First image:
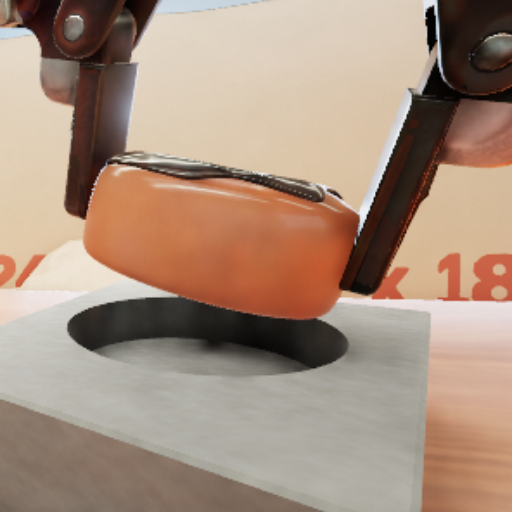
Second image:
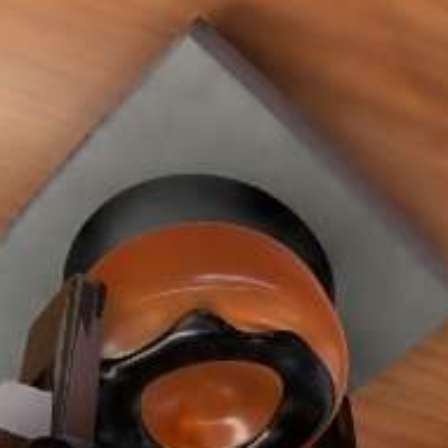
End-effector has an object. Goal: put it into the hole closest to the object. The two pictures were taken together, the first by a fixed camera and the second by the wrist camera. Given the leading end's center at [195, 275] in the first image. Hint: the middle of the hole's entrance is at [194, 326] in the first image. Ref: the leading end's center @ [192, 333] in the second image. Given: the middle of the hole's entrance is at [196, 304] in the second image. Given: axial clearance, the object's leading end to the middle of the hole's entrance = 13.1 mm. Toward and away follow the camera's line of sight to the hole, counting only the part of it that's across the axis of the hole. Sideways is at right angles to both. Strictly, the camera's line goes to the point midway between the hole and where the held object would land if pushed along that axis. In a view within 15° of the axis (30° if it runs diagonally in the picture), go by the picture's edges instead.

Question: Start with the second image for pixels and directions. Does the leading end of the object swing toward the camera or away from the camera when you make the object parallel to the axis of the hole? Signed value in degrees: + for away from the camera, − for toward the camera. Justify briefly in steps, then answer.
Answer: Leading end at [192, 333]
20 mm back along its center line: [207, 393]
If it were straight, that would be at [183, 387]
The difference has a component of 4.4 px away from the camera
At about 4.0 px/mm, that's 4.4 / 4.0 = 1.1 mm
Its rear end leans asin(1.1 / 20) = 3° that way, so its leading end points toward the camera
Answer: +3

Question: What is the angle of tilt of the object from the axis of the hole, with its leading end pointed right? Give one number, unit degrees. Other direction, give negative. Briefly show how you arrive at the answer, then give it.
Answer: Leading end at [192, 333]
20 mm back along its center line: [207, 393]
If it were straight, that would be at [183, 387]
The difference has a component of 24.7 px right
At about 4.98 px/mm, that's 24.7 / 4.98 = 5.0 mm
Its rear end leans asin(5.0 / 20) = 14° that way, so its leading end points left
Answer: -14
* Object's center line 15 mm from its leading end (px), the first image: [213, 217]
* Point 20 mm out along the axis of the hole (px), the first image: [195, 248]
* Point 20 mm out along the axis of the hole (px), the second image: [188, 351]
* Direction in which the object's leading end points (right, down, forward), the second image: [-0.24, -0.62, 0.75]
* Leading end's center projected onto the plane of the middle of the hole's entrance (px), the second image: [197, 303]
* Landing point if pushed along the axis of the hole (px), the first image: [194, 326]

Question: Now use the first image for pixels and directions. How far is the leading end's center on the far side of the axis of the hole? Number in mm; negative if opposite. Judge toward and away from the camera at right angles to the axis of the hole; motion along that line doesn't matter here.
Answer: +0.1
